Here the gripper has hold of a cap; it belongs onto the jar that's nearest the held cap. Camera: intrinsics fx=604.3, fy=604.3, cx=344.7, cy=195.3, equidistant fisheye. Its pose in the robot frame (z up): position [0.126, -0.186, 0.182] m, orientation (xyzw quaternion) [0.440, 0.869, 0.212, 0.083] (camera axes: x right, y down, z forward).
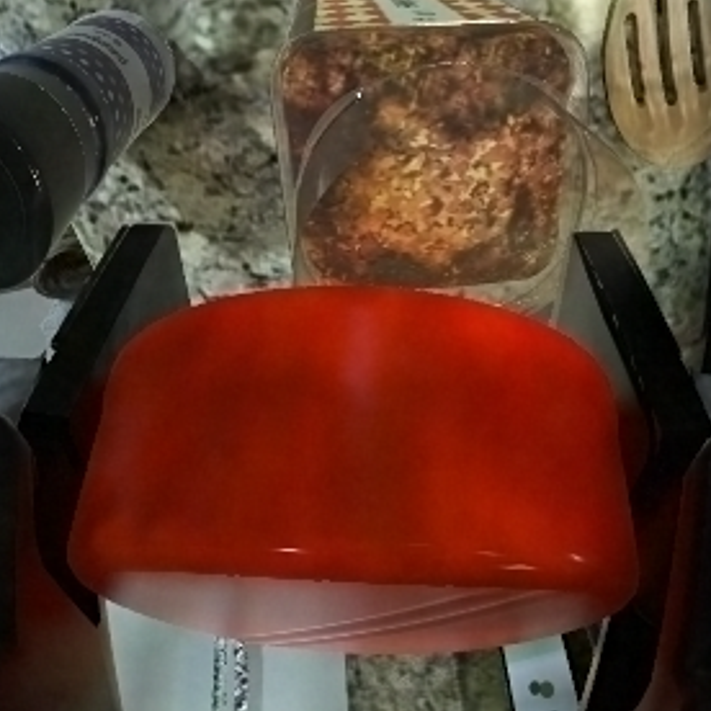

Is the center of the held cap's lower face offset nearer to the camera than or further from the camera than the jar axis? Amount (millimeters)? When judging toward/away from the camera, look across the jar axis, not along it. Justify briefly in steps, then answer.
Leading end at (359, 440), jar at (481, 289)
Gap along the axis ≈ 18.8 mm
Pushed straight on, it lands at (350, 338)
Its miss has a component of 17.2 px further from the camera
Scale that way ≈ 5.73 px/mm
Offset = 17.2 / 5.73 = 3.0 mm
Answer: 3.0 mm further
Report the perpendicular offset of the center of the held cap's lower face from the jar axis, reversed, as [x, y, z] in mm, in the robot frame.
[-16.5, 9.6, 0.0]
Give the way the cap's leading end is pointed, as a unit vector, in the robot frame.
[-0.26, -0.08, -0.96]
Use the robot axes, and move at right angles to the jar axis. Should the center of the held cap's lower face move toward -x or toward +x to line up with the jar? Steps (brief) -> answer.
Move to the right ≈ 18.8 mm, along [-0.77, 0.63, 0.00]
Move further from the camera ≈ -3.0 mm, along [0.63, 0.77, 0.00]
x: 18.8 × -0.77 + -3.0 × 0.63 = -16.4 mm
Answer: -x
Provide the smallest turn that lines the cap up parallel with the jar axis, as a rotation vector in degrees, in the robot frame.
[4, -15, 0]
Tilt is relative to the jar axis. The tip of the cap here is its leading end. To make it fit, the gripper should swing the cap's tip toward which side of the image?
Left
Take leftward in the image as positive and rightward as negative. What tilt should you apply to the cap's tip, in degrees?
9°
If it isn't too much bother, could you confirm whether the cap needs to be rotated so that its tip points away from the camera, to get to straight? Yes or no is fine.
Yes
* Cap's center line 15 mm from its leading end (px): (352, 566)
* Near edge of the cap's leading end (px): (271, 282)
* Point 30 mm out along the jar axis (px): (548, 463)
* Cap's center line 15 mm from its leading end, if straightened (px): (368, 552)
